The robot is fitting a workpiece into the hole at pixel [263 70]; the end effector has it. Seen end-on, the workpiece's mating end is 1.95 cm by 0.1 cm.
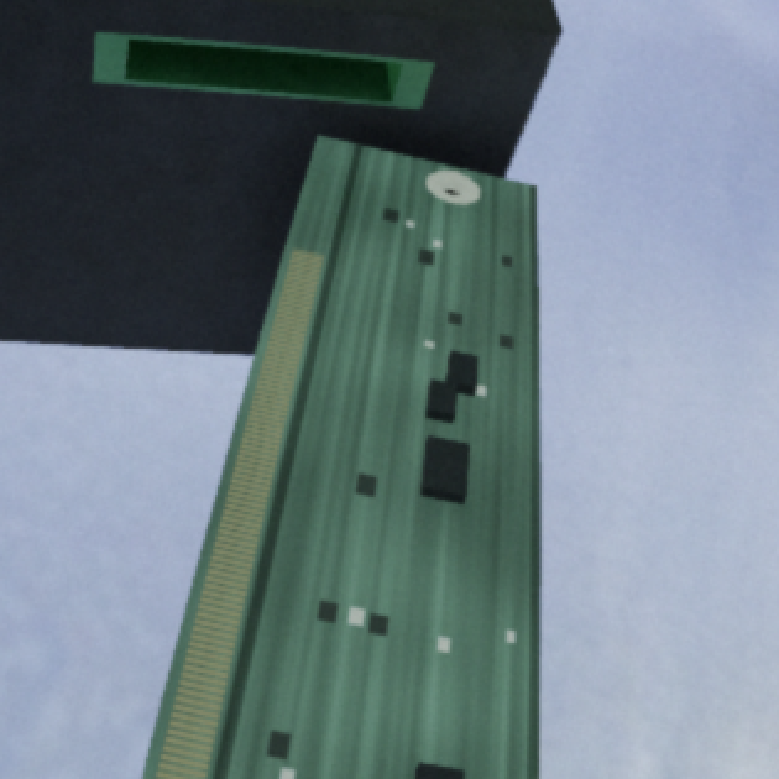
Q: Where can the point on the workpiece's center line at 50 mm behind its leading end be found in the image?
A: x=364, y=637

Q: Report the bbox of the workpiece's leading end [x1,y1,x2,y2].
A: [315, 134, 536, 195]

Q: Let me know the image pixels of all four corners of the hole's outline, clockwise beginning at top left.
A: x=127, y=38, x=402, y=63, x=391, y=102, x=124, y=79

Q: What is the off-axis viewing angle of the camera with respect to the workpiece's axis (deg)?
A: 31°

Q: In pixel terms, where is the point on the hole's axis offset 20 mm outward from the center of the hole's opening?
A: x=267, y=251

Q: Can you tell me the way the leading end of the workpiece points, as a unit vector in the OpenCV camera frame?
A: [0.08, -0.60, 0.80]

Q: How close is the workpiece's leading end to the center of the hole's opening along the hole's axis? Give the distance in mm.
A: 3.6 mm

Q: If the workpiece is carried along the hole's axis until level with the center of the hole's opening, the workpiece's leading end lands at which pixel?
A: x=422, y=136

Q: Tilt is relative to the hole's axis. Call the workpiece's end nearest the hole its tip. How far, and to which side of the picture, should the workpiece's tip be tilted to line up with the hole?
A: 10° to the left

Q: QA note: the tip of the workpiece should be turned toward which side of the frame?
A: Left

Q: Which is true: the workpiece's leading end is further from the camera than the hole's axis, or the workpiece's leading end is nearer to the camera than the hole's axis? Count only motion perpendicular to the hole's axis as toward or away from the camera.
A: further

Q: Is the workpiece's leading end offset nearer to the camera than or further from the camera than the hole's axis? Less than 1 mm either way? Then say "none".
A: further

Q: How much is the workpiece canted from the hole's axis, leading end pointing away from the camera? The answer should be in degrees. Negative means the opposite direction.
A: 15

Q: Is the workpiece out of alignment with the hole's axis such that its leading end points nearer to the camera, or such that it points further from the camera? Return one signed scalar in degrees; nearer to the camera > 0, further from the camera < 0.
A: -15

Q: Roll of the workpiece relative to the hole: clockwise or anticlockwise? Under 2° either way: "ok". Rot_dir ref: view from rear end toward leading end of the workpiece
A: ok

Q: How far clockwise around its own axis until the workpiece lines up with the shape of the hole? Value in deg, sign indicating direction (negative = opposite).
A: 0

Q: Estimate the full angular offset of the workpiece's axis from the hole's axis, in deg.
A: 18°
